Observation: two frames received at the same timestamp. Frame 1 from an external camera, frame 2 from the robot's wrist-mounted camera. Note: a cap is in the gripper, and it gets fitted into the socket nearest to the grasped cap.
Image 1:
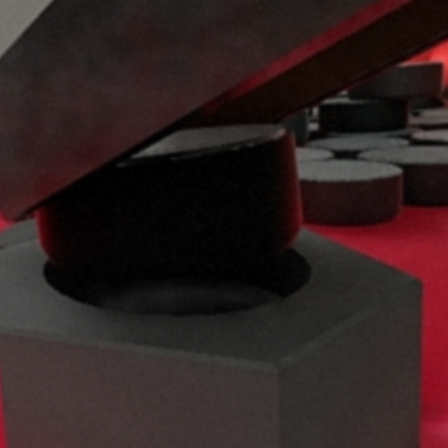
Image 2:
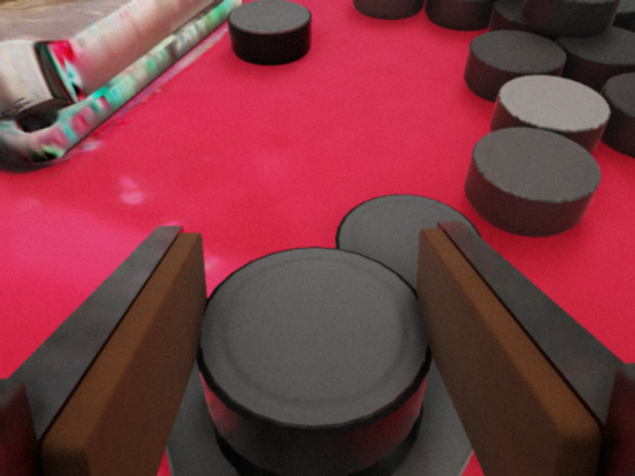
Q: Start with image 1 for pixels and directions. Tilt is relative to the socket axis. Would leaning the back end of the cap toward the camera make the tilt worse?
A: No
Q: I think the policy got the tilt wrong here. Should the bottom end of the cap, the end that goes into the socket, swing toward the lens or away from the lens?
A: away
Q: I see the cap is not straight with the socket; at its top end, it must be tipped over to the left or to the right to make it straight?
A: It must be tipped to the right.
